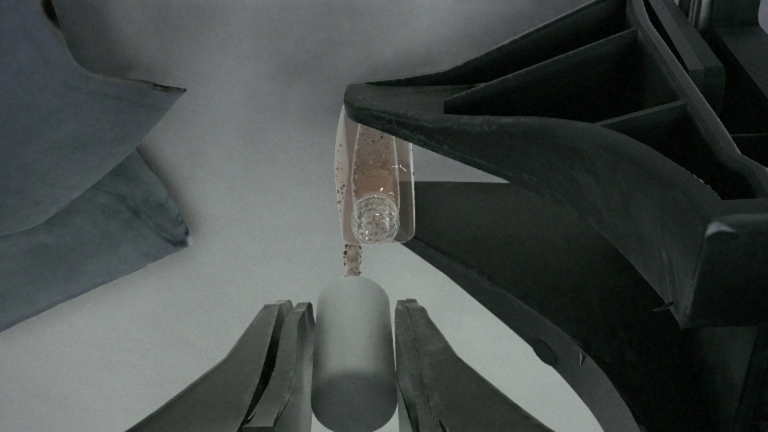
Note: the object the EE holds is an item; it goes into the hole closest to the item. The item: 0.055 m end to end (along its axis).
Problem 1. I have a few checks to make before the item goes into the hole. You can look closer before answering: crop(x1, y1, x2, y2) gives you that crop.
crop(270, 150, 440, 320)
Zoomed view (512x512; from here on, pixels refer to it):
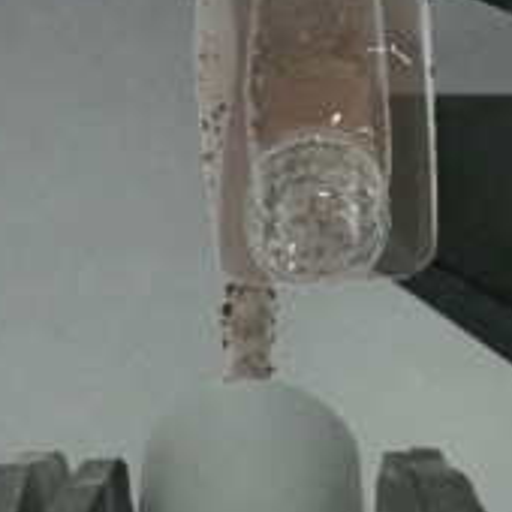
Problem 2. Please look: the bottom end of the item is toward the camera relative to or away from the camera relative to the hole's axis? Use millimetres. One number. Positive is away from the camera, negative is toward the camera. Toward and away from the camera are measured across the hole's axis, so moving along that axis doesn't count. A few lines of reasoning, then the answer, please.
Leading end at (248, 294), hole at (315, 243)
Gap along the axis ≈ 10.7 mm
Pushed straight in, it lands at (255, 215)
Its miss has a component of 23.0 px toward the camera
Scale that way ≈ 10.16 px/mm
Offset = 23.0 / 10.16 = 2.3 mm
Final answer: -2.3
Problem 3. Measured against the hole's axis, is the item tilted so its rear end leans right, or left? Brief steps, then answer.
Leading end at (248, 294)
20 mm back along its center line: (249, 436)
If it were straight, that would be at (231, 465)
The difference has a component of 15.7 px right
At about 14.5 px/mm, that's 15.7 / 14.5 = 1.1 mm
Its rear end leans asin(1.1 / 20) = 3° that way, so its leading end points left
Final answer: right
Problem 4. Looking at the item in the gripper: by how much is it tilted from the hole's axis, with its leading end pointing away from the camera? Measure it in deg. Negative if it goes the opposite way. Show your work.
If it were straight, the item would be seen about 37° from end-on
It's seen about 29° from end-on
Its rear end leans 37 - 29 = 8° toward the camera, so its leading end points away from the camera
Final answer: 8
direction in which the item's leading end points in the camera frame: [-0.04, -0.45, 0.89]
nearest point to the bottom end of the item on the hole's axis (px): (311, 322)
